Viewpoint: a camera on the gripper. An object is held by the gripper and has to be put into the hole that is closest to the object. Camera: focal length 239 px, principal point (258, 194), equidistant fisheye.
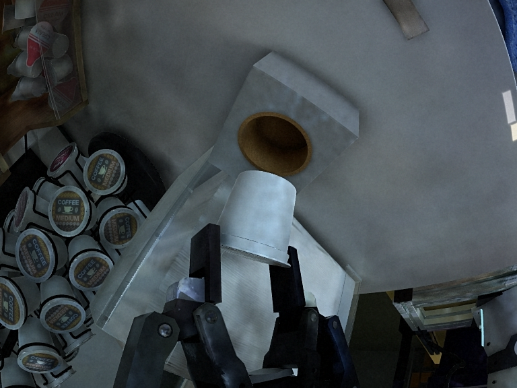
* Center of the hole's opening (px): (273, 146)
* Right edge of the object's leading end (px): (295, 193)
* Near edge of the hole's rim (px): (286, 120)
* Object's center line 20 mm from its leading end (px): (258, 215)
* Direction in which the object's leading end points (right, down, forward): [0.27, -0.91, 0.32]
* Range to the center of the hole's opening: 14.9 cm
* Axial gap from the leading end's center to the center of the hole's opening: 17.9 mm
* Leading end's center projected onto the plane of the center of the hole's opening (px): (275, 166)
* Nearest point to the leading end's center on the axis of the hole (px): (264, 164)
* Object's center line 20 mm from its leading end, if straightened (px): (255, 208)
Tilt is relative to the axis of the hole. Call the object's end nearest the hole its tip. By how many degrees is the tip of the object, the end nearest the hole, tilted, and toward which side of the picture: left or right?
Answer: 9° to the left
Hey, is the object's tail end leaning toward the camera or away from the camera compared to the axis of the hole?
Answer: Away
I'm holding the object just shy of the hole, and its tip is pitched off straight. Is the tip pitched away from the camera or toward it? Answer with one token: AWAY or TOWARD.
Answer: TOWARD
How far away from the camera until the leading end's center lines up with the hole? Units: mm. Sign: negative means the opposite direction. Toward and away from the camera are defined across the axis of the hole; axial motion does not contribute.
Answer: -13.9
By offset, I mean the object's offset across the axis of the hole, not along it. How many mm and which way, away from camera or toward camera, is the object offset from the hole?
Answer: 13.9 mm away from the camera.
